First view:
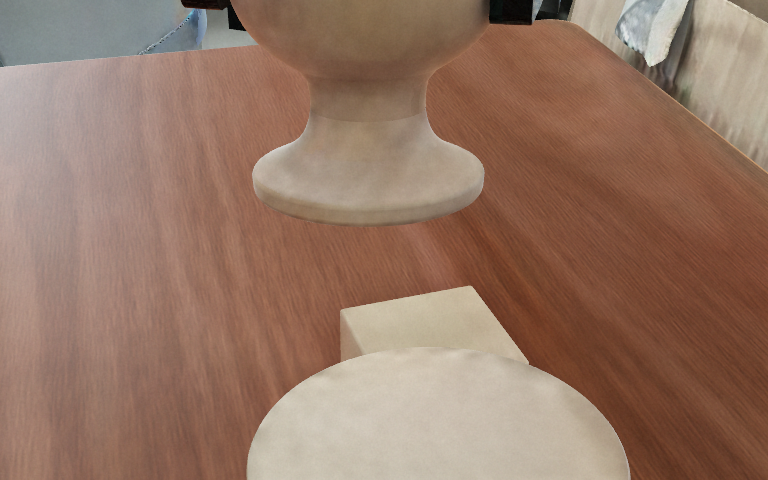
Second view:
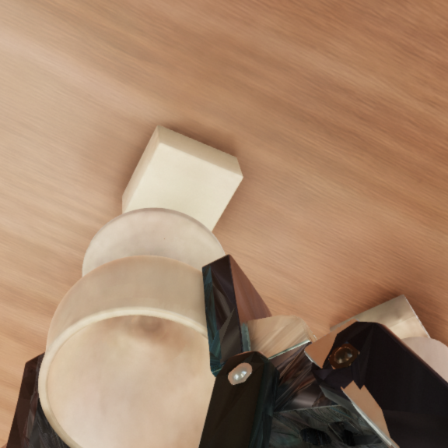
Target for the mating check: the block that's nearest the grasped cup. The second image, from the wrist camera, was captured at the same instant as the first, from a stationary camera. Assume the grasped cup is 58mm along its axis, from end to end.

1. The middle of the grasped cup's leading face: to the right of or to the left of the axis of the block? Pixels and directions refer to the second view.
Left
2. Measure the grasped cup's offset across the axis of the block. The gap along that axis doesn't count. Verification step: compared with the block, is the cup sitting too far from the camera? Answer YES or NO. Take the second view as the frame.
YES
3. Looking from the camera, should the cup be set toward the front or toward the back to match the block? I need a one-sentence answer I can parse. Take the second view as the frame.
It should be set toward the front.
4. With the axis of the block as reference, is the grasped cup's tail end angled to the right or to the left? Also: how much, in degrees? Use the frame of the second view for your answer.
5° left
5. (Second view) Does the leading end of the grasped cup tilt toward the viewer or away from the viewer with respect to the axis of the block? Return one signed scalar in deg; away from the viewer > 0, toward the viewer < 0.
6
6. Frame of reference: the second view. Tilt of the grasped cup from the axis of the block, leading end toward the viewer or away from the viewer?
Away
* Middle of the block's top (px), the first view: (431, 333)
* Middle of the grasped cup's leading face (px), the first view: (368, 187)
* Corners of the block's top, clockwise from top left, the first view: (337, 307), (472, 283), (532, 361), (383, 392)
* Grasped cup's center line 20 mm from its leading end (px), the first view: (367, 79)
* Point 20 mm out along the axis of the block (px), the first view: (433, 243)
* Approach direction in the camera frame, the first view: [0.01, 0.87, 0.49]
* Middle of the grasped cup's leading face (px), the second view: (155, 271)
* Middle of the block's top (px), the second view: (181, 197)
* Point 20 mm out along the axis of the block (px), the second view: (186, 230)
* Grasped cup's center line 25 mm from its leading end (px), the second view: (149, 318)
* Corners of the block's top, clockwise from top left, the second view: (159, 141), (245, 176), (202, 249), (120, 218)
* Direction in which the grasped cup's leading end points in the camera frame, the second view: [0.13, -0.45, 0.88]
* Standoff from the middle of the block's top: 30.7 mm
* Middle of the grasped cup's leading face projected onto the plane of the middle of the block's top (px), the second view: (152, 218)
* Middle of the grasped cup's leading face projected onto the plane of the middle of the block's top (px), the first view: (370, 328)
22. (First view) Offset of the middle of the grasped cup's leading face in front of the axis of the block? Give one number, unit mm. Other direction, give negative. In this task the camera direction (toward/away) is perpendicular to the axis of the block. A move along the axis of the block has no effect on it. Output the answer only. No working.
-1.7
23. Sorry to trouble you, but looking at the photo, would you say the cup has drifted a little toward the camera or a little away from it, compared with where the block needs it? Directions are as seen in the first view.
away
